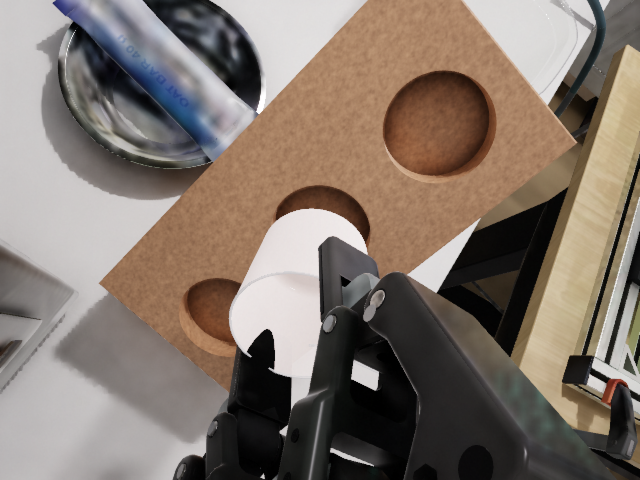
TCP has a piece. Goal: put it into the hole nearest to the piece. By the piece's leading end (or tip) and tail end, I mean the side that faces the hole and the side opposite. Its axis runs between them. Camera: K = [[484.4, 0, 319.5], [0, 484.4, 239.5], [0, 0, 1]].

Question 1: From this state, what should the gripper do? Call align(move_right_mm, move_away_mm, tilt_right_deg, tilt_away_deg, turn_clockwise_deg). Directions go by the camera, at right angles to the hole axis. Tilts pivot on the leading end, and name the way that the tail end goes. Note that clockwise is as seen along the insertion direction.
align(0.1, 0.4, -1, -10, 0)

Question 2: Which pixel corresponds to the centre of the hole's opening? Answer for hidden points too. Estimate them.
(320, 233)

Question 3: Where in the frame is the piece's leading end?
(315, 251)

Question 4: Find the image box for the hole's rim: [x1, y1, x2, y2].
[270, 185, 370, 278]

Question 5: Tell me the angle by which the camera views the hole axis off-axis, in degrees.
22.3 degrees

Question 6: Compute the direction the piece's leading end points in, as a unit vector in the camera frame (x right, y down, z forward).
[0.12, -0.53, 0.84]

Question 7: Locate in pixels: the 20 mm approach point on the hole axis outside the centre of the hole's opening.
(315, 250)

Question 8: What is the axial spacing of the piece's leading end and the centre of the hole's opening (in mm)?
22.0 mm

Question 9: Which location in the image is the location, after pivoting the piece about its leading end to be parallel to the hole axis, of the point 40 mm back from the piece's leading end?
(304, 298)

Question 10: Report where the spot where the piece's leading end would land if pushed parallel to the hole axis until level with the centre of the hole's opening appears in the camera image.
(320, 232)
